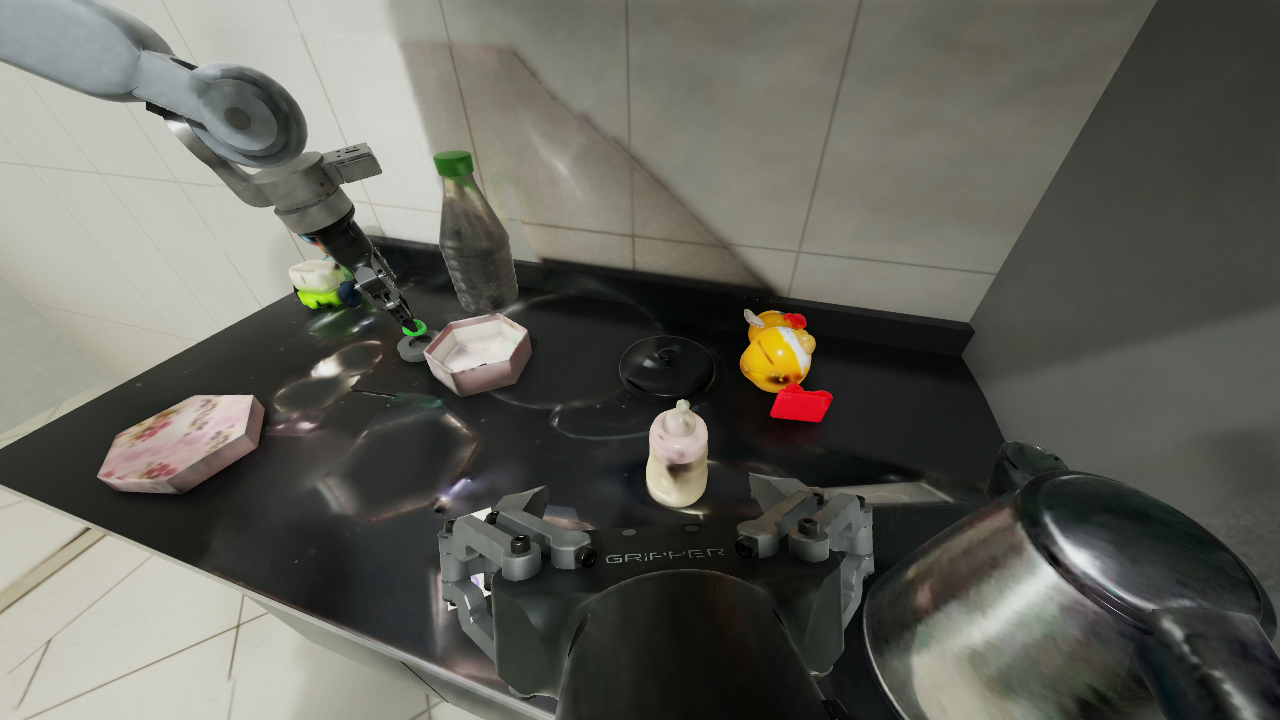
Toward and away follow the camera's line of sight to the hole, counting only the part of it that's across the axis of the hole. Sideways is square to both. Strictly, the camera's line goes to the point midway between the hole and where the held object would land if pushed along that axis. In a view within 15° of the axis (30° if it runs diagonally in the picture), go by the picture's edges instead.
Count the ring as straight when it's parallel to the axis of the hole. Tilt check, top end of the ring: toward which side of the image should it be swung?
Left
